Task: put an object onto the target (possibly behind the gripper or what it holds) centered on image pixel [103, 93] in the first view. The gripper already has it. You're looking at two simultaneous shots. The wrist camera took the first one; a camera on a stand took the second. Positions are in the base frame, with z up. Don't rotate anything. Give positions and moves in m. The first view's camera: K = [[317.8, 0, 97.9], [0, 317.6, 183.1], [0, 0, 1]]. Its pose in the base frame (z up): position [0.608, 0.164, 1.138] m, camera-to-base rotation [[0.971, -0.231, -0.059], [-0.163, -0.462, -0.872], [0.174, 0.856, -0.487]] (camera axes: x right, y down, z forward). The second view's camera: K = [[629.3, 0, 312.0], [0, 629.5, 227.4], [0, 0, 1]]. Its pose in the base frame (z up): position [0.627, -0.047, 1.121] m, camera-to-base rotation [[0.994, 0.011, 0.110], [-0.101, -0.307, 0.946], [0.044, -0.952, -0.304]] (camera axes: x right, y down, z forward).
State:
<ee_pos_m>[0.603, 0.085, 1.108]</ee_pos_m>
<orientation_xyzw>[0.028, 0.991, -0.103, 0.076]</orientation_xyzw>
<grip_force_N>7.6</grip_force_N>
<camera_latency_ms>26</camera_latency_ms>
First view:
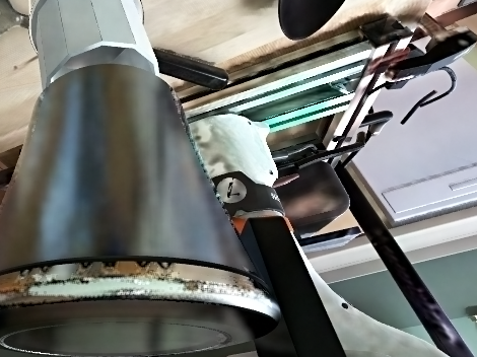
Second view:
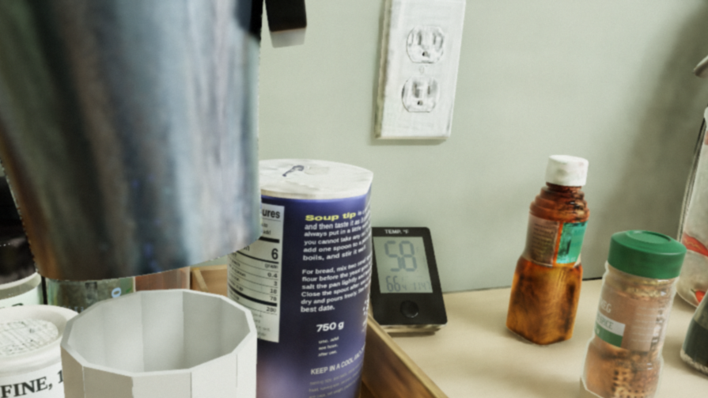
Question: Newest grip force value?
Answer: 7.6 N

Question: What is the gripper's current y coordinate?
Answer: 0.085
